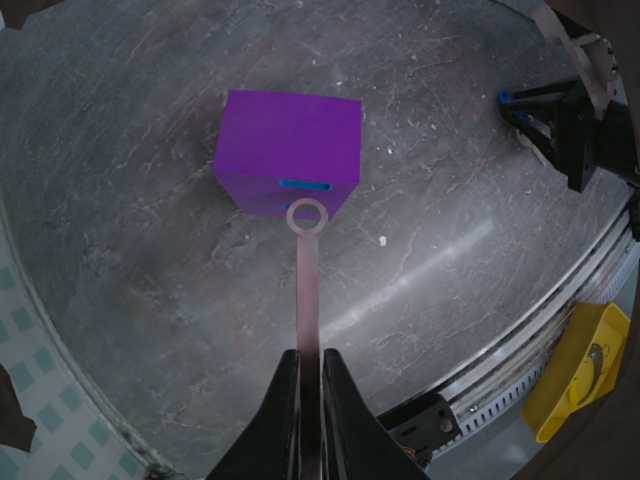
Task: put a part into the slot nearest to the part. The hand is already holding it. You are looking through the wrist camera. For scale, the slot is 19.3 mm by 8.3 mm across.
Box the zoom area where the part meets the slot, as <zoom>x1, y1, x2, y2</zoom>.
<zoom>190, 100, 430, 340</zoom>
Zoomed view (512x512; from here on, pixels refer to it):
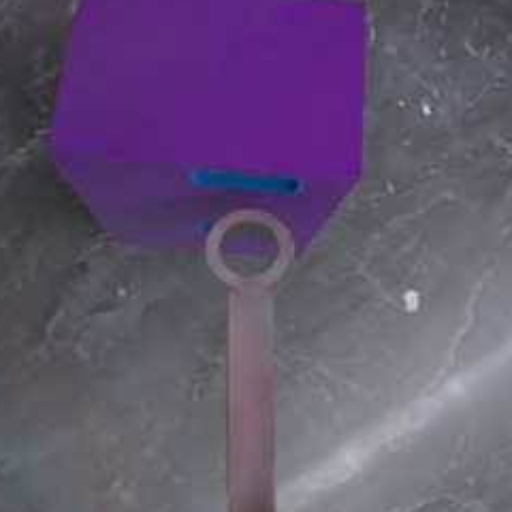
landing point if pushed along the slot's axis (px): [250, 187]
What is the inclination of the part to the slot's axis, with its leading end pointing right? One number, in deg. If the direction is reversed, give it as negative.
-5
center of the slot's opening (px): [247, 181]
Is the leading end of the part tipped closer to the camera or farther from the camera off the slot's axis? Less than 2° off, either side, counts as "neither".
farther
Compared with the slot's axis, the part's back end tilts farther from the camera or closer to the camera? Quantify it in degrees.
closer, 11°
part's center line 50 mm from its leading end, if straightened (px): [229, 474]
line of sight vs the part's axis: 65°
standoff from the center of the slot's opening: 5 mm
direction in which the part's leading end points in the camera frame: [-0.02, -0.95, 0.30]
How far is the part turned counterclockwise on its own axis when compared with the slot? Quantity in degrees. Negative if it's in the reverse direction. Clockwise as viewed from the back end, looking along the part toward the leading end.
4
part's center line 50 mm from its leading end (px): [252, 479]
